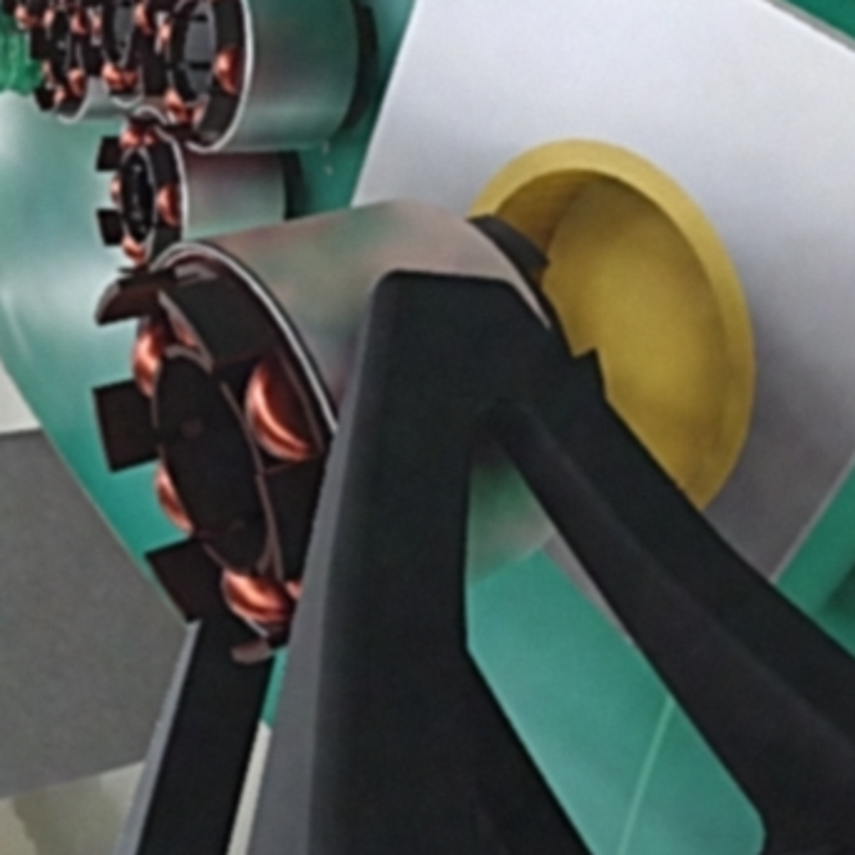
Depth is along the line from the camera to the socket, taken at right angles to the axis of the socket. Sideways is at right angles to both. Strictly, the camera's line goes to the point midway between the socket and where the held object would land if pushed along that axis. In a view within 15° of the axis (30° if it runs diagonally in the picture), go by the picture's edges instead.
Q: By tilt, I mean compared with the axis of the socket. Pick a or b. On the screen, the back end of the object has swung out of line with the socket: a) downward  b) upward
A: a

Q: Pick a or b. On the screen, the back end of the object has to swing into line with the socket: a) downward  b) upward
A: b

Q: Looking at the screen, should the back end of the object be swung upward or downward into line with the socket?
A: upward

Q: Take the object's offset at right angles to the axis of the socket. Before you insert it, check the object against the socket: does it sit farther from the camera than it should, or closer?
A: Closer

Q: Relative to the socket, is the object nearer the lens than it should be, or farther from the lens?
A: Nearer
